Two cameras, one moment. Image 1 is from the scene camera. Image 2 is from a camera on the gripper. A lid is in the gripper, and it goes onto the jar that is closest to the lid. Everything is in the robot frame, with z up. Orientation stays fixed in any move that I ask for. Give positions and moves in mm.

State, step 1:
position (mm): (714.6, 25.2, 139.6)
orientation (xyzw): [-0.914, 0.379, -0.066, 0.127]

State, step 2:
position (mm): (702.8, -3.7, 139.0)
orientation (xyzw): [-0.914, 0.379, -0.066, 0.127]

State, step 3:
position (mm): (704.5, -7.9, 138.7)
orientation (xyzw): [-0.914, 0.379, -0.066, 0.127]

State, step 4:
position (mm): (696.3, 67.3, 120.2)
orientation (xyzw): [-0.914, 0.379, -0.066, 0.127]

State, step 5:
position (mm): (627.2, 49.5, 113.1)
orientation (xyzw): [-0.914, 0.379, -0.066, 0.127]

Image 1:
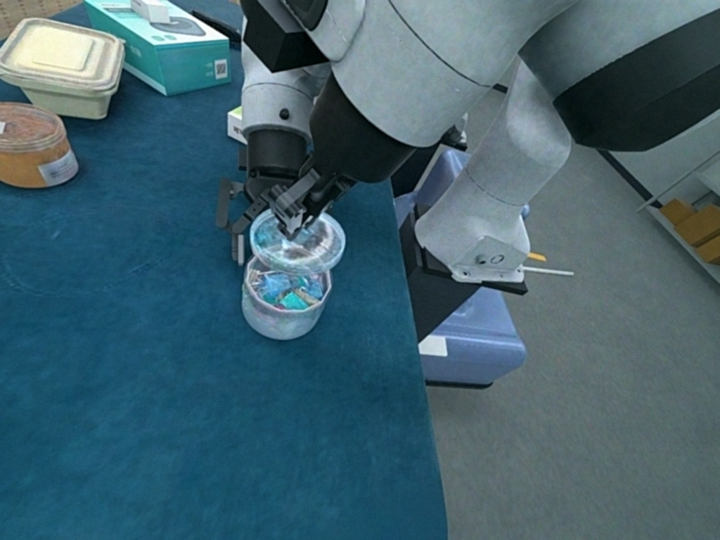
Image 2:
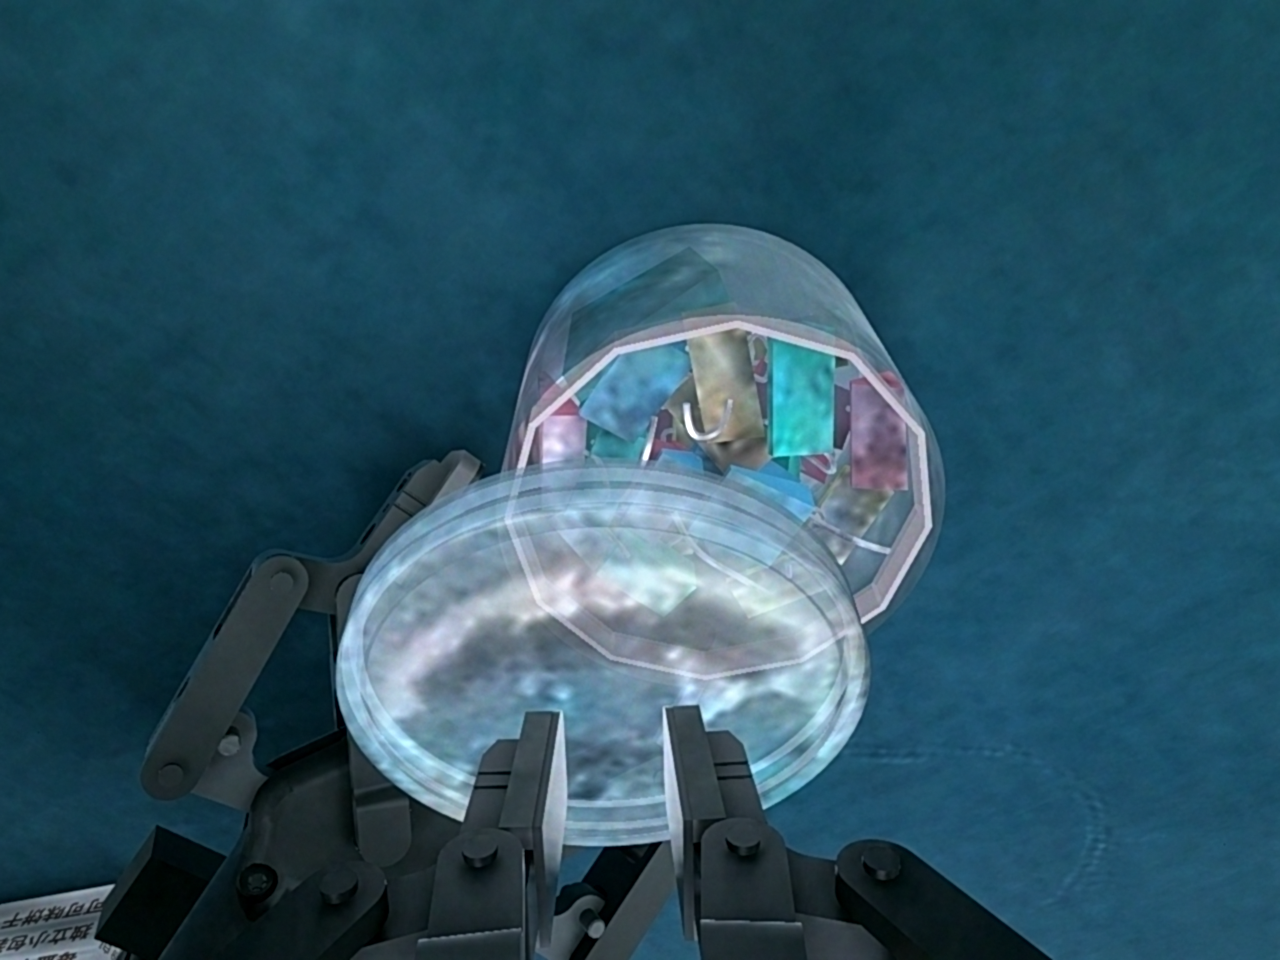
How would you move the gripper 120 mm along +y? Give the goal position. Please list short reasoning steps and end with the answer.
Now at (627.2, 49.5, 113.1)
Move by (0.0, 120.0, 0.0)
x: 627.2 + 0.0 = 627.2
y: 49.5 + 120.0 = 169.5
z: 113.1 + 0.0 = 113.1
Answer: (627.2, 169.5, 113.1)
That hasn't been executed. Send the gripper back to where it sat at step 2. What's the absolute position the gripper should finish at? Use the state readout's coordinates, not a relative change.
(702.8, -3.7, 139.0)
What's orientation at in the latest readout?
[-0.914, 0.379, -0.066, 0.127]
